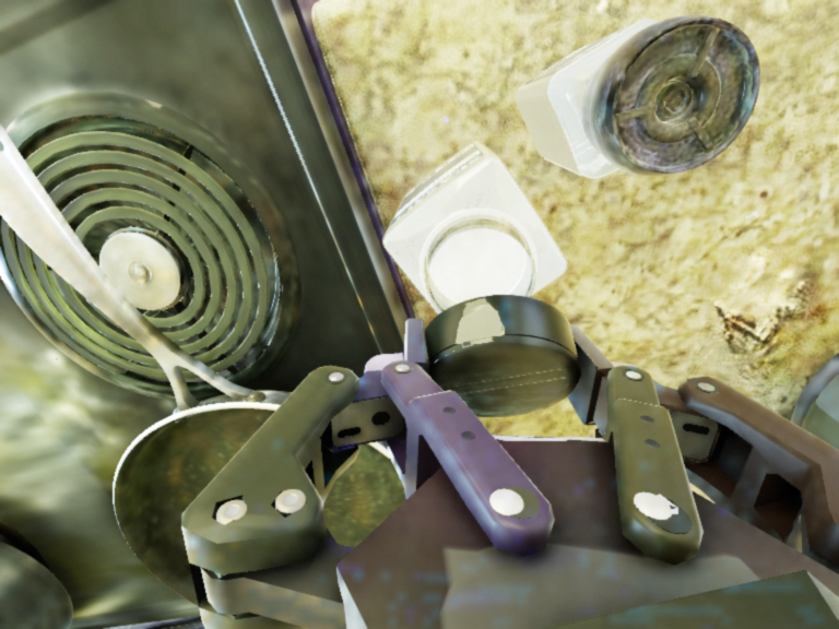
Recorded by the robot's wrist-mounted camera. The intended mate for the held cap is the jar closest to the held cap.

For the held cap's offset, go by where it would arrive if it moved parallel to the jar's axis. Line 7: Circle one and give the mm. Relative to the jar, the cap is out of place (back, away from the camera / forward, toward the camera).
Back, away from the camera, 11.4 mm
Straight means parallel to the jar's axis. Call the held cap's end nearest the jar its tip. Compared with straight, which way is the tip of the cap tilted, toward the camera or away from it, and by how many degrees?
Toward the camera, 27.1°
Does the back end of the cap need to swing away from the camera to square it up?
No
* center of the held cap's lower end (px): [495, 340]
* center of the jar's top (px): [480, 279]
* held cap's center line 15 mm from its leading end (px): [498, 375]
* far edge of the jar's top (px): [490, 328]
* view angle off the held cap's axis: 56.5°
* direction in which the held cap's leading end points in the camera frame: [0.02, -0.80, 0.61]
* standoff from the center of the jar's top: 35.5 mm
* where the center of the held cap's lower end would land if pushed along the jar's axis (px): [487, 302]
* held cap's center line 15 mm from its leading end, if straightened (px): [499, 361]
